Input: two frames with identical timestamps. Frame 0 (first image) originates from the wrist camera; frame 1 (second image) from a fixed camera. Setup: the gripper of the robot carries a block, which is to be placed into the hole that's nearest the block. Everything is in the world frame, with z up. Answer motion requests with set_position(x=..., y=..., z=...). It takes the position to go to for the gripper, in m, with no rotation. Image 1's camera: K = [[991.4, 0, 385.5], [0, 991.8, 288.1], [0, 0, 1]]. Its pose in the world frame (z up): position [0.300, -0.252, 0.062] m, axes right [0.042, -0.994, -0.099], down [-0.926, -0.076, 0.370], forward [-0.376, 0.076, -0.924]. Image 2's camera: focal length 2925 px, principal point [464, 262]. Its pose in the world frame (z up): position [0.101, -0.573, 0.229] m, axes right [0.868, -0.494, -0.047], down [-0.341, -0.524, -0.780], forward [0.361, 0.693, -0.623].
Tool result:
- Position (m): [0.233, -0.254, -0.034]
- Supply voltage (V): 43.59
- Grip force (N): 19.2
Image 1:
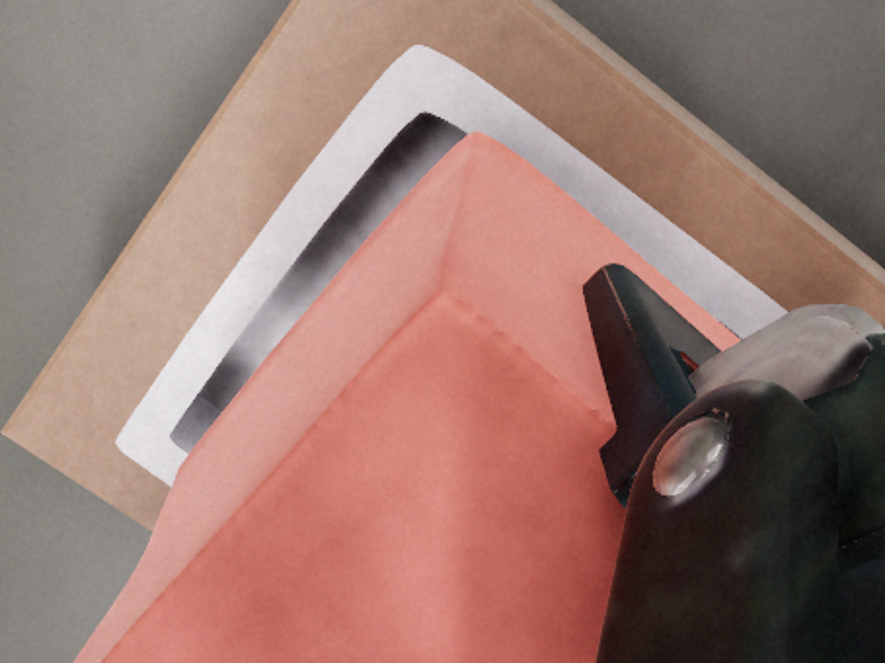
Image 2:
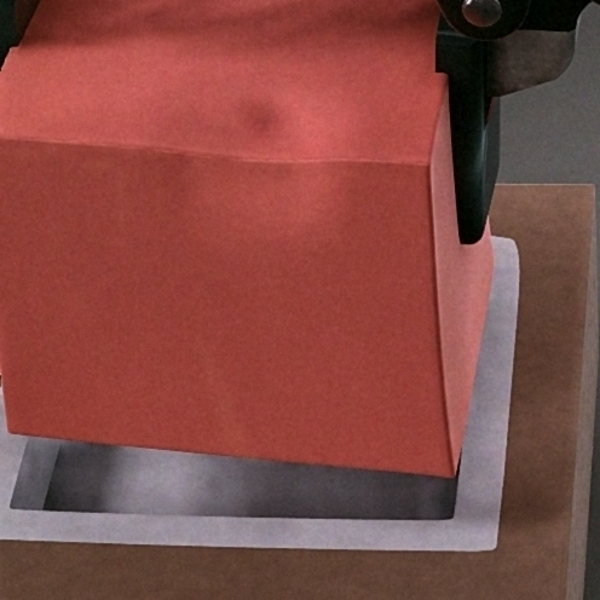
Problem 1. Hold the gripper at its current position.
set_position(x=0.233, y=-0.254, z=-0.034)

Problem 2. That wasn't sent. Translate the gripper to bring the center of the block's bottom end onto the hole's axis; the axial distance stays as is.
set_position(x=0.232, y=-0.249, z=-0.034)
